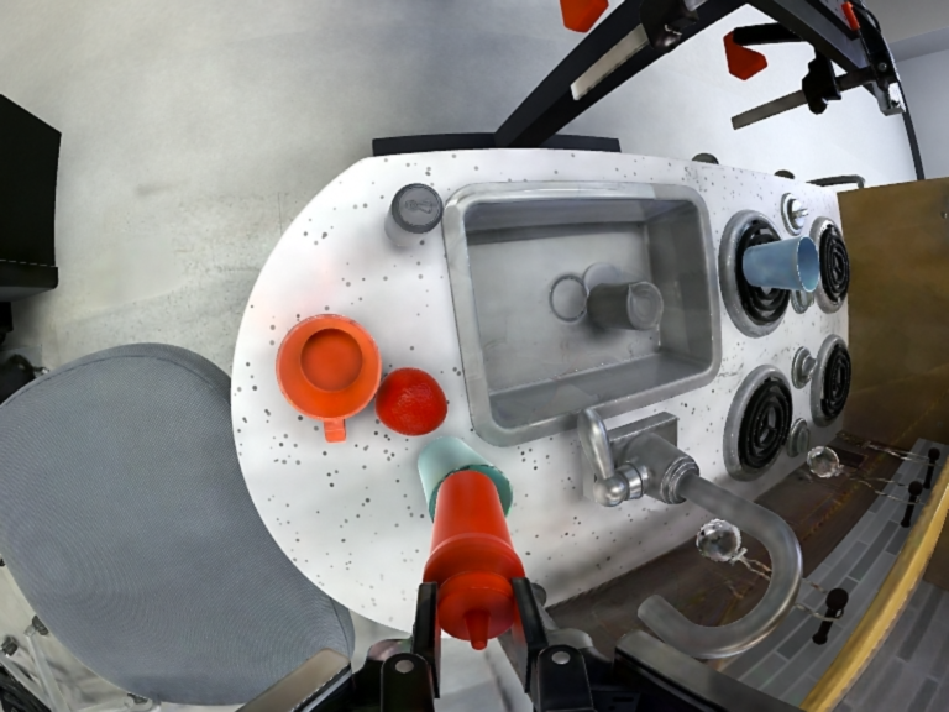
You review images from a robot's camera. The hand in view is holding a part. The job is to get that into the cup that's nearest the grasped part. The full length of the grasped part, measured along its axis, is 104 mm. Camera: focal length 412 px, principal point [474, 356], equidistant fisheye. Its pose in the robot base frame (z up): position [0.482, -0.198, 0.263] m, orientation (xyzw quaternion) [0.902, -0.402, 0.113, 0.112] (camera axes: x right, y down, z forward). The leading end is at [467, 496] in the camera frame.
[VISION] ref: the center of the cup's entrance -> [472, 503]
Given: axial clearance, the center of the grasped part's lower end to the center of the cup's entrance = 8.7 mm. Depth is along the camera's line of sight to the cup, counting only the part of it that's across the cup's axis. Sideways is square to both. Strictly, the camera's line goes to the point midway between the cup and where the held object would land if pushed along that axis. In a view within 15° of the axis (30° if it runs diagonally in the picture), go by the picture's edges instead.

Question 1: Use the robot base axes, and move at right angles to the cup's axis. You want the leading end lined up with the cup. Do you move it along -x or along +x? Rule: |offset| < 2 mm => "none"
-x
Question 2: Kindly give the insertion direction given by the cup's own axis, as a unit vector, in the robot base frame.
[0.00, 0.00, -1.00]
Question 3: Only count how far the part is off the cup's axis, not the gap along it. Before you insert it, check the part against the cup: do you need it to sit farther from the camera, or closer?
Farther
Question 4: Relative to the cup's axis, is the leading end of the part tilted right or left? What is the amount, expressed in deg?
Right, 13°
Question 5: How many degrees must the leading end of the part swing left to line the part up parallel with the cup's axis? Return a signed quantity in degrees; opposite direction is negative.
13
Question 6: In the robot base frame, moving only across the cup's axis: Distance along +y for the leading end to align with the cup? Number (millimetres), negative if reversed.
-10
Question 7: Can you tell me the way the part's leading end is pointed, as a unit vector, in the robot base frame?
[0.18, -0.17, -0.97]
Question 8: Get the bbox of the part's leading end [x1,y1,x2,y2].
[437, 469, 497, 521]
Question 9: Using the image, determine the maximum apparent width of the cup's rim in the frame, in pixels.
82 px
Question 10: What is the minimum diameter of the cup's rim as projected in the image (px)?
70 px
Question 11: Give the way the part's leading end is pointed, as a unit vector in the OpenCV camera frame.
[-0.05, -0.14, 0.99]
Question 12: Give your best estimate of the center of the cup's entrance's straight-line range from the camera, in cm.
23.1 cm
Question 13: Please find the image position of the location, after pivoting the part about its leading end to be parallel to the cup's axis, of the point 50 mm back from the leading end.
[501, 545]
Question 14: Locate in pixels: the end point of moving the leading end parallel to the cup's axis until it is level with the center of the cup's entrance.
[462, 489]
